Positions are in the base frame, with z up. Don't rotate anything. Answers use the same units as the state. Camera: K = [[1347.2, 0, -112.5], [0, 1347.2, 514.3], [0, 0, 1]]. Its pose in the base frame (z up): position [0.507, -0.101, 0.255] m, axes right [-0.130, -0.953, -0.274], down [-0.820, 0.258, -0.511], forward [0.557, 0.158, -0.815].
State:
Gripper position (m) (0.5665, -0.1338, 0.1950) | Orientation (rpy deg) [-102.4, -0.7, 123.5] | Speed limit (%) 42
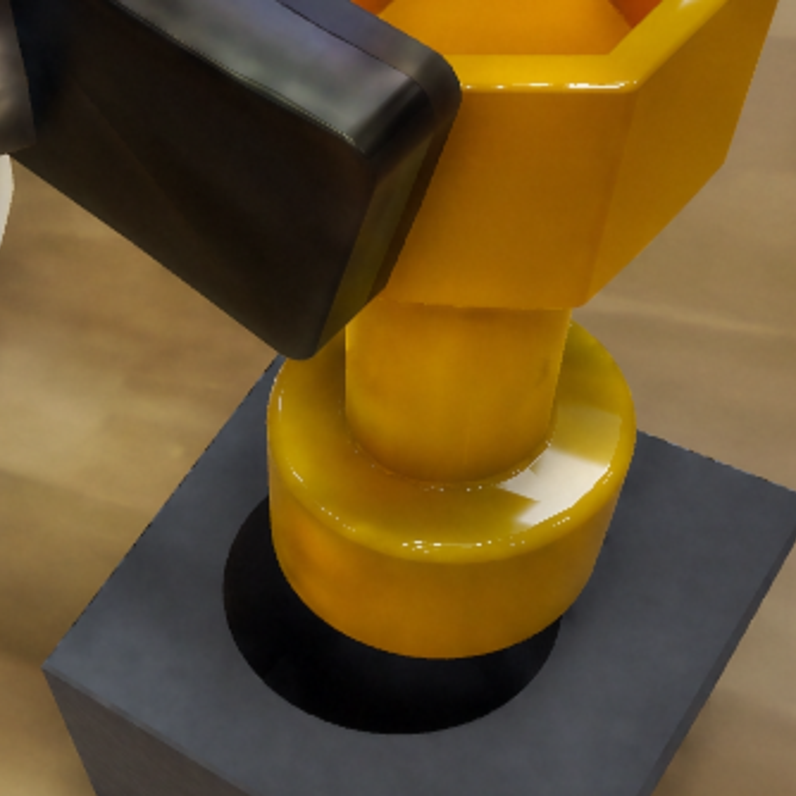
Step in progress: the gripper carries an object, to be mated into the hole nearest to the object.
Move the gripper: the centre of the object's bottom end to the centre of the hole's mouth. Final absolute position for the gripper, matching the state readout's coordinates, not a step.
(0.5615, -0.1281, 0.1947)
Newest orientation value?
[-102.4, -0.7, 123.5]
